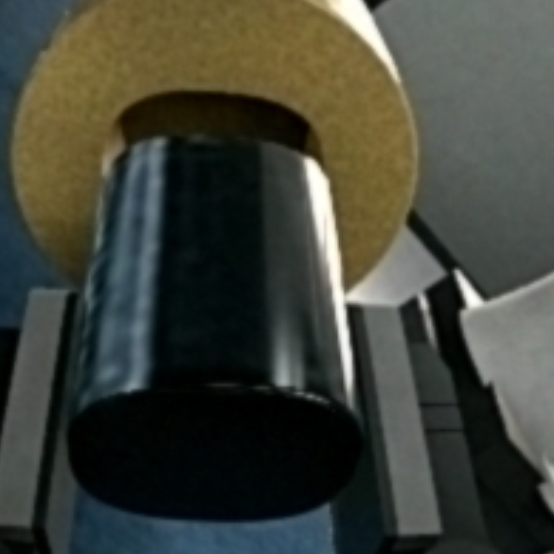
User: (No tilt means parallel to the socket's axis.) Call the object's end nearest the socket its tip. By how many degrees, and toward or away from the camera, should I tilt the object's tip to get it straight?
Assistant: 9 degrees, away from the camera.

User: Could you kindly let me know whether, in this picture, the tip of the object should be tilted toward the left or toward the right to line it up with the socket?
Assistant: The tip should be tilted toward the right.

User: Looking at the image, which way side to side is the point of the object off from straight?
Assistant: Left

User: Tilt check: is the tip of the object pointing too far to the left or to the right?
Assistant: left
